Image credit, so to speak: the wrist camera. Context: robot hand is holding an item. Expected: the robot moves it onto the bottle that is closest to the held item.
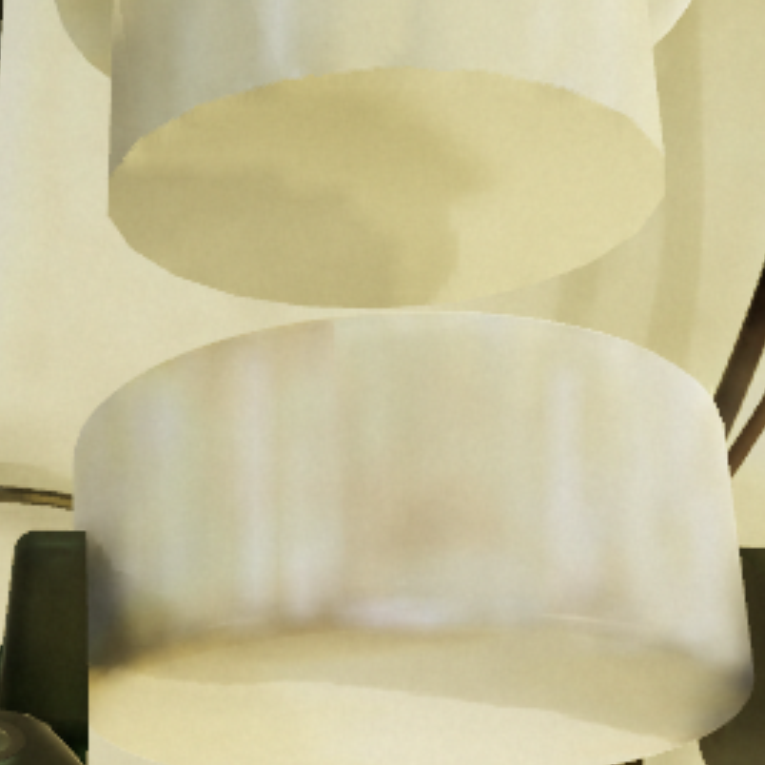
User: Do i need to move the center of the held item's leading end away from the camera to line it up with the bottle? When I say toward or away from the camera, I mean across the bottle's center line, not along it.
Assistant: No

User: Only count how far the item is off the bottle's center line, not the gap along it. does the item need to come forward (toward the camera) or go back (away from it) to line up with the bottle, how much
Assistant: forward, 4.7 mm

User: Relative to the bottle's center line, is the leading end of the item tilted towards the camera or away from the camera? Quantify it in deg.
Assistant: 5 degrees away

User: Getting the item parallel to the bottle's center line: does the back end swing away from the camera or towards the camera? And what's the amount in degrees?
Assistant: 5 degrees away

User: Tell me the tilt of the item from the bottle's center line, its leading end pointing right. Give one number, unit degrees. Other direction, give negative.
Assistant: -1

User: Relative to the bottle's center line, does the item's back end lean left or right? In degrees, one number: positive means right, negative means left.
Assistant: 1

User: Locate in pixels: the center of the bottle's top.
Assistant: (381, 206)

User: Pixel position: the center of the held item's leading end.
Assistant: (389, 447)

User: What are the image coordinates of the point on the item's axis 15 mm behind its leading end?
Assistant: (398, 596)

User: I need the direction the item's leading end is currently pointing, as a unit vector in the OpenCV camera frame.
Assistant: [0.01, -0.88, 0.47]

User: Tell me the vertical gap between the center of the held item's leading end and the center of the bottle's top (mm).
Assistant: 23.8

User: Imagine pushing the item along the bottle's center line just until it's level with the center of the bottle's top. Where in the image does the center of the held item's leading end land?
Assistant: (380, 226)

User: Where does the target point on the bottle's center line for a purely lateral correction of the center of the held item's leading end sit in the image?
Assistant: (390, 432)
